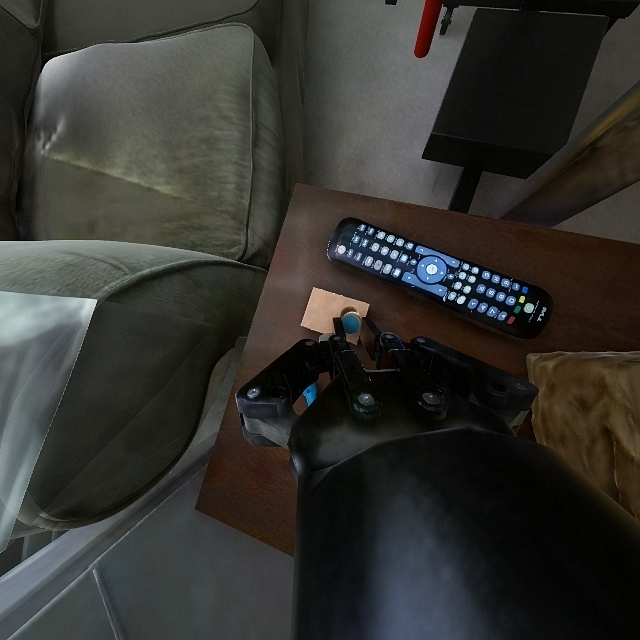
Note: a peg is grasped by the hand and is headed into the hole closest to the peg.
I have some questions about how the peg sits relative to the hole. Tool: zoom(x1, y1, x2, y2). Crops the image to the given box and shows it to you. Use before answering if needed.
zoom(290, 280, 390, 380)
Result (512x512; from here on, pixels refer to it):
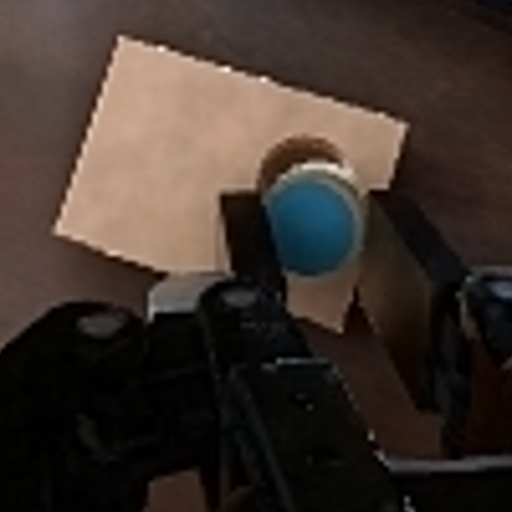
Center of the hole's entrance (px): (304, 184)
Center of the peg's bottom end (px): (317, 210)
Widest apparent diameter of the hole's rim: 100 px
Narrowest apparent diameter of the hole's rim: 97 px
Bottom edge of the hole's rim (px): (305, 233)
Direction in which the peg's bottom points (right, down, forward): [0.21, -0.12, 0.97]
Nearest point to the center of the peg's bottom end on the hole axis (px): (305, 180)
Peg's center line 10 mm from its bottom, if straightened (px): (319, 205)
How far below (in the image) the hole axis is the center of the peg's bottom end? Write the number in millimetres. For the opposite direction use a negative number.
6
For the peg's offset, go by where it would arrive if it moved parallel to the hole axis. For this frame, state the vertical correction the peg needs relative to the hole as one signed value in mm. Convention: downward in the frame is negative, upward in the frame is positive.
+6 mm
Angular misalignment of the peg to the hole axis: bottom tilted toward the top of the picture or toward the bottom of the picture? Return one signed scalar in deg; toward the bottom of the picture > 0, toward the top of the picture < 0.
-12
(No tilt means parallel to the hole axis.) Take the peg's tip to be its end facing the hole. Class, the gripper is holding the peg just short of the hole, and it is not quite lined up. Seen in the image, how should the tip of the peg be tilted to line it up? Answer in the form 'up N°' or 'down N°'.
down 12°
